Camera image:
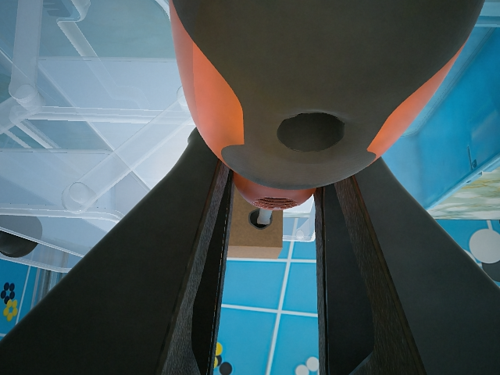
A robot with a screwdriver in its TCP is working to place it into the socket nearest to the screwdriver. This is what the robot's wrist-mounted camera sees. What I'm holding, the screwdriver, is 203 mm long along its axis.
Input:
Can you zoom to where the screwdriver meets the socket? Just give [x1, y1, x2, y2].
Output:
[220, 180, 320, 280]
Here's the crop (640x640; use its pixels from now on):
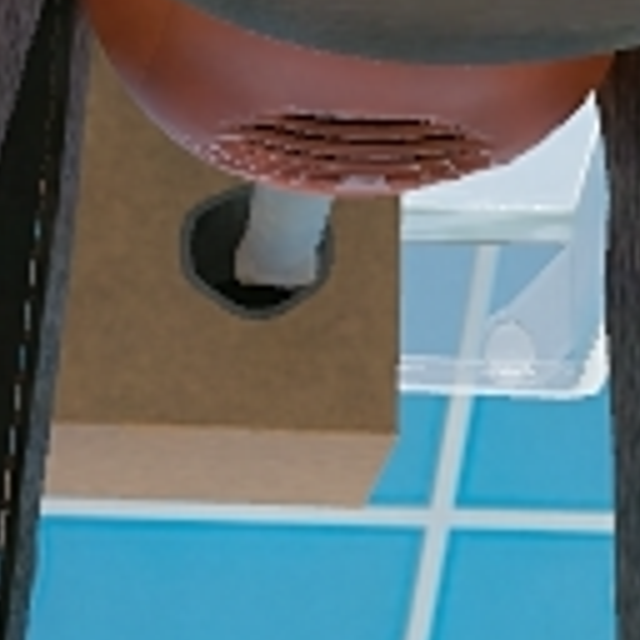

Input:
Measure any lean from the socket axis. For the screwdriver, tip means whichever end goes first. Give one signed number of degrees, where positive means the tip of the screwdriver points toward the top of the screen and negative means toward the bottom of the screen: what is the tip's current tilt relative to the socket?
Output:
4

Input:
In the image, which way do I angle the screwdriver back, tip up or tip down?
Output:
Tip down

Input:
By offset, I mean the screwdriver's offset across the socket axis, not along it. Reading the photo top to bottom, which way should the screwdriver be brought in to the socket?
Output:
Toward the top
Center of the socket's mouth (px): (256, 247)
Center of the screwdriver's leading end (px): (272, 280)
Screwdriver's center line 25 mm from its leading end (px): (282, 232)
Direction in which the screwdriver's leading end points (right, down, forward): [0.00, 0.21, 0.98]
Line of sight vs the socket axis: 12 deg
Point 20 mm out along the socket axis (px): (263, 188)

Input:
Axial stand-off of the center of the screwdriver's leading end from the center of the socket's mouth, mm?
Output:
Hard to tell from nearly end-on: about 0 to 16 mm. A side view would help.
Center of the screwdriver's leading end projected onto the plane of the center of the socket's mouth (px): (272, 282)
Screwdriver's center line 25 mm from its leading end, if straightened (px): (283, 208)
